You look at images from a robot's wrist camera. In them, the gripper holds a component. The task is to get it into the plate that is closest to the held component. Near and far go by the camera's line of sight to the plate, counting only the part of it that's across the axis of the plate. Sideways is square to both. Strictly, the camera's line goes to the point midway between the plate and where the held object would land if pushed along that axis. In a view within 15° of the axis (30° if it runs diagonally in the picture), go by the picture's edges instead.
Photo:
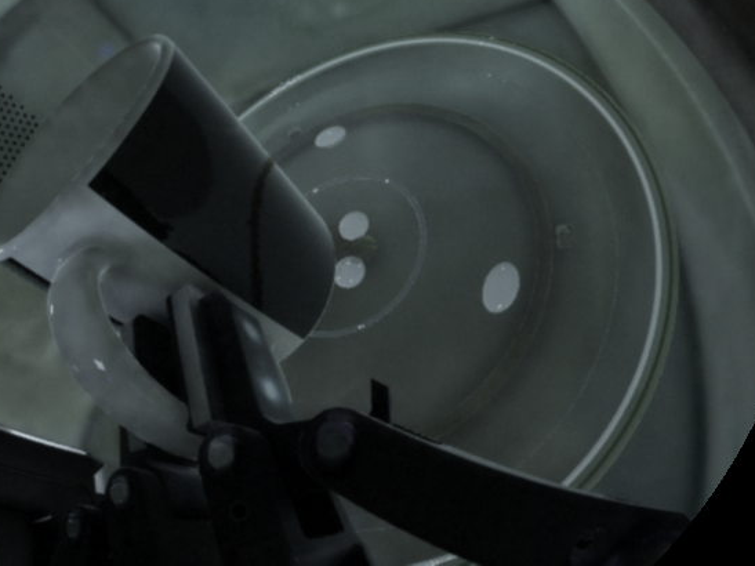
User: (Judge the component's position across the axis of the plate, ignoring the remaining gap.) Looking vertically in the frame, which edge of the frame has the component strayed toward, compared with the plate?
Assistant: The bottom edge
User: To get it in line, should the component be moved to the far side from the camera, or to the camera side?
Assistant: To the camera side, 9 mm.
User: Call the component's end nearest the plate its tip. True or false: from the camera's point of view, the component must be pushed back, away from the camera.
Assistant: False
